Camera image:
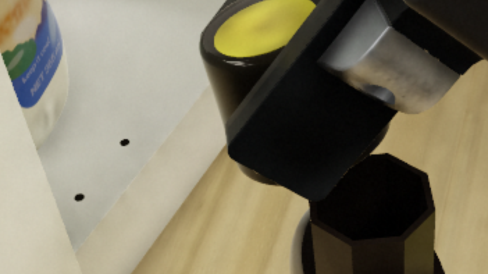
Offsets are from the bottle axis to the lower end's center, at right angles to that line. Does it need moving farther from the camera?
No.
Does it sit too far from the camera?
Yes.
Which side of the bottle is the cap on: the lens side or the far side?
the far side
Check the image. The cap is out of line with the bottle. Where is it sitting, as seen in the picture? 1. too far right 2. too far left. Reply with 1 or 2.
2
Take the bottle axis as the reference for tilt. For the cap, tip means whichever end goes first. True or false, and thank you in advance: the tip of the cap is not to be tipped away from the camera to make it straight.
False
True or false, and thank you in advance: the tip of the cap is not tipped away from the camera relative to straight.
True
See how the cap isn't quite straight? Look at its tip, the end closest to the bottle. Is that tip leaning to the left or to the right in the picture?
Right
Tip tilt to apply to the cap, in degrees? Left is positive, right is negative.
+13°
